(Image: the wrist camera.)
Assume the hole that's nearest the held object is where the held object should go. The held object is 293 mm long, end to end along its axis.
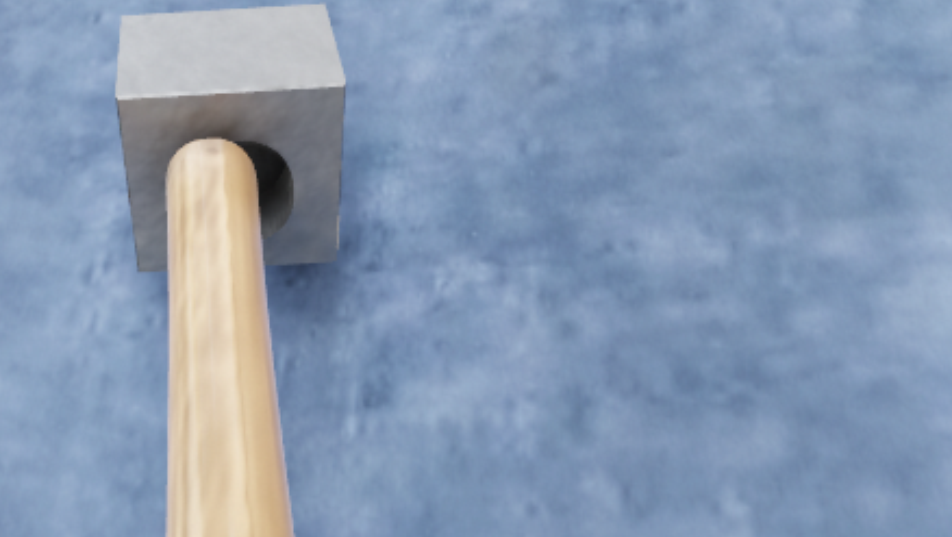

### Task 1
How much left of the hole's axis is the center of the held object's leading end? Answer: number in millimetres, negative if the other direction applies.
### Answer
6.1

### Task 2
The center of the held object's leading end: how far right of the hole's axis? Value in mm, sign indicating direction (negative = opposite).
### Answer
-6.1

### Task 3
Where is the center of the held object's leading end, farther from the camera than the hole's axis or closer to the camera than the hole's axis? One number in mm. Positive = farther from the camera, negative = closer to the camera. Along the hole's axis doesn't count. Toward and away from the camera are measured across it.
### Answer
-7.5

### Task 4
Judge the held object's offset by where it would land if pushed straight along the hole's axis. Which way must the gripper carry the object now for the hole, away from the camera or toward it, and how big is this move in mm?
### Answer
Away from the camera, 7.5 mm.

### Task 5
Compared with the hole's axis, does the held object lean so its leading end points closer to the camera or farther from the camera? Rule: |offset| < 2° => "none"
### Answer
none

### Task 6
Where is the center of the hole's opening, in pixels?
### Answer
[239, 194]

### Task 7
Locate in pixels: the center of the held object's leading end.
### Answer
[211, 180]

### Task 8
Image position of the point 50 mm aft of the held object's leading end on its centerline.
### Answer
[221, 361]

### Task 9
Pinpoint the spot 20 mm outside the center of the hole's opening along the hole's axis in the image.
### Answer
[244, 257]

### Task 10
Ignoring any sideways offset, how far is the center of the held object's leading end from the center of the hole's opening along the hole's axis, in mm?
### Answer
2.9 mm

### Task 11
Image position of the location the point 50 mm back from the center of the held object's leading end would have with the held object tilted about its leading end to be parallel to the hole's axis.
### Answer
[222, 363]

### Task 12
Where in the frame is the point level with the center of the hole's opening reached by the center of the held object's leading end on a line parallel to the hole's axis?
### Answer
[211, 172]
